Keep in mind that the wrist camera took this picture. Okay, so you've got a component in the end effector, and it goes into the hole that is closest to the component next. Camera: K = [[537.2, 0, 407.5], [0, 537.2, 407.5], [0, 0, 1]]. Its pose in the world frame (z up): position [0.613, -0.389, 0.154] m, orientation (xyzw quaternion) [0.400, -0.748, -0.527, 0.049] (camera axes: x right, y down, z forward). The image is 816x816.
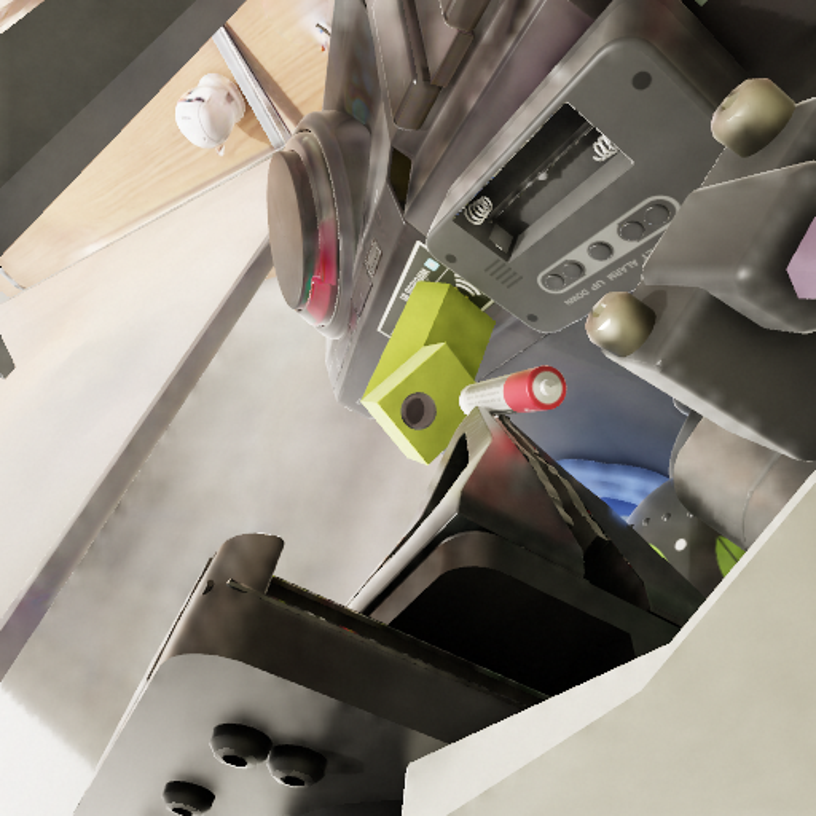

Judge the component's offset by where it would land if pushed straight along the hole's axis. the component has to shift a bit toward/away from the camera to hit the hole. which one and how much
toward, 8 mm

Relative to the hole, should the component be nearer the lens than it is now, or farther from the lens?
Nearer

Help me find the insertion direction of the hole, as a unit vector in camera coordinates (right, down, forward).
[-0.31, -0.04, 0.95]

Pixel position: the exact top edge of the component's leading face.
[475, 384]

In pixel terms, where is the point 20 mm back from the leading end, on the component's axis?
[503, 395]

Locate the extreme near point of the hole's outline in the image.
[402, 409]

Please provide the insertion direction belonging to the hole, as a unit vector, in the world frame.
[-0.24, 0.91, -0.34]

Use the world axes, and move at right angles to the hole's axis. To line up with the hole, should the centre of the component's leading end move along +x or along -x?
+x

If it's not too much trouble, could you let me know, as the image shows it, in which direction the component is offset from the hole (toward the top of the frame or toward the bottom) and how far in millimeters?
Toward the top of the frame, 5 mm

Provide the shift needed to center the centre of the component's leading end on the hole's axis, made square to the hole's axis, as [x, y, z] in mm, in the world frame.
[4.3, 3.9, 7.4]

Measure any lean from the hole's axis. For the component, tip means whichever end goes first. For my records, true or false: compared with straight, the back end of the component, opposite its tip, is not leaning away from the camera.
True

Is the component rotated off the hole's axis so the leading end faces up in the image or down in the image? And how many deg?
5 degrees down

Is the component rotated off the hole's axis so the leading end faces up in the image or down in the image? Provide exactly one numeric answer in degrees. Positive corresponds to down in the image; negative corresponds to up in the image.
5

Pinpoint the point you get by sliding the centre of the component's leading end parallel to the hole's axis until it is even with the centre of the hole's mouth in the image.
[441, 399]

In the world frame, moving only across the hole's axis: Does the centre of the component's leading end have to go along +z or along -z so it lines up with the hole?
+z

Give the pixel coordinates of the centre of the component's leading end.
[474, 400]

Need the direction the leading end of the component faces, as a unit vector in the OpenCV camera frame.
[-0.26, 0.06, 0.96]

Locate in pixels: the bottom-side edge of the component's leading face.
[473, 417]

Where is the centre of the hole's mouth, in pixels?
[418, 411]

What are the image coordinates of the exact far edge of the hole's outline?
[434, 412]

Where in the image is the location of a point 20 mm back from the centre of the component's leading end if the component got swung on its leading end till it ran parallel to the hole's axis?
[506, 402]
